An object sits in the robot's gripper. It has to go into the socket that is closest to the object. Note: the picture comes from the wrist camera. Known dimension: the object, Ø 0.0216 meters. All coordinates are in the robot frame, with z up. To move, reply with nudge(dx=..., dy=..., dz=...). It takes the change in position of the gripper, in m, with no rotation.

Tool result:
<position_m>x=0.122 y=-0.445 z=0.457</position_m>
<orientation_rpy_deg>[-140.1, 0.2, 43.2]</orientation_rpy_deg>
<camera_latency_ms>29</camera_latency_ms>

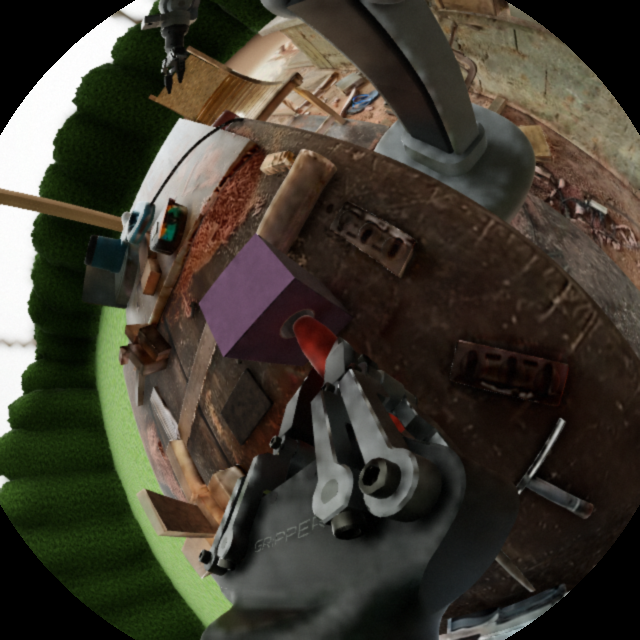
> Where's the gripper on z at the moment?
0.457 m
